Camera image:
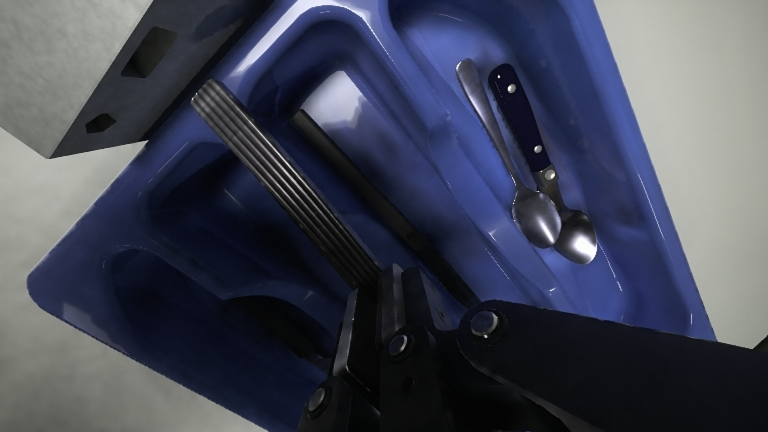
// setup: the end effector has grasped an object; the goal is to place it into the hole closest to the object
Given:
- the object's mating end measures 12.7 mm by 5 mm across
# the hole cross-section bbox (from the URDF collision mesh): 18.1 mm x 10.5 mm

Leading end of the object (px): (204, 90)
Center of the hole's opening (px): (150, 54)
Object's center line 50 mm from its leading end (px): (313, 213)
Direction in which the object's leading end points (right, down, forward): [-0.62, -0.76, -0.20]
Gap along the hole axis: 15.0 mm
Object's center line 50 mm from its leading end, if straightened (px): (322, 203)
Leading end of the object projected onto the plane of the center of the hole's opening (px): (158, 47)

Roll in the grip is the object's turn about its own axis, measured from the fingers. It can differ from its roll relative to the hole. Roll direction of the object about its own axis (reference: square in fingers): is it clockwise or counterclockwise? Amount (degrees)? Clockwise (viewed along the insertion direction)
Counterclockwise, 2.8°

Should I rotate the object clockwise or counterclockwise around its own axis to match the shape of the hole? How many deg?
Counterclockwise, 1.2°

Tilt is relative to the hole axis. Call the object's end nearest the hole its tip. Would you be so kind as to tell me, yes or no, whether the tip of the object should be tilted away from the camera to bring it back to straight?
No

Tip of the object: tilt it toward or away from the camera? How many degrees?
Toward, 7.3°

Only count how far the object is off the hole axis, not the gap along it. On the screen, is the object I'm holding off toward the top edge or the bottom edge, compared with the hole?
top

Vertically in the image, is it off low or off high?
High
